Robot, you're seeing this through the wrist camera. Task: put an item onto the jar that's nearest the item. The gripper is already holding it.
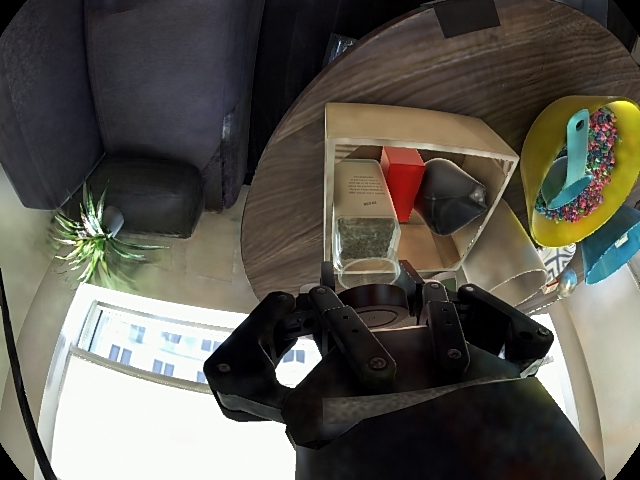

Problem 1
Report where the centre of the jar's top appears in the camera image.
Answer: [369, 276]
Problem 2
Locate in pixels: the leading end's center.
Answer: [369, 300]
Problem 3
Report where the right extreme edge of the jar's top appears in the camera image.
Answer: [400, 271]
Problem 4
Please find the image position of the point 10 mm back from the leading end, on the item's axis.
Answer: [371, 315]
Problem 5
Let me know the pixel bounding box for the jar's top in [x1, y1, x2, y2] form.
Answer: [338, 256, 400, 292]
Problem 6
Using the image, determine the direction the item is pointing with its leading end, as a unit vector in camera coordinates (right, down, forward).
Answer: [-0.01, -0.80, 0.60]
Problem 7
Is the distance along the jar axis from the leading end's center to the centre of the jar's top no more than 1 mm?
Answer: No
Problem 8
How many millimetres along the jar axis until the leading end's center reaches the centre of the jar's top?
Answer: 14 mm
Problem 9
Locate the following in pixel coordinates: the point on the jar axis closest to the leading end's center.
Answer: [372, 295]
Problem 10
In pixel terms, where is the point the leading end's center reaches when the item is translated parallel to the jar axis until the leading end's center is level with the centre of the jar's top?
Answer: [367, 281]
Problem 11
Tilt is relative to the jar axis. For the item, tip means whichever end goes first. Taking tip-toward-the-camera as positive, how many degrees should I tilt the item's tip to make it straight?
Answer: -4 degrees
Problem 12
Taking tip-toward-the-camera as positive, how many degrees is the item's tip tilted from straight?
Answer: 4 degrees
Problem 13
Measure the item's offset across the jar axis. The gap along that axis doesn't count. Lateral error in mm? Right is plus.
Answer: -2 mm
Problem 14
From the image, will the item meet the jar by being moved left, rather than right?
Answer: No
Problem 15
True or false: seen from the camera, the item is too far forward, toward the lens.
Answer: False
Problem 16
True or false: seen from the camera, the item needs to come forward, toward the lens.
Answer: True
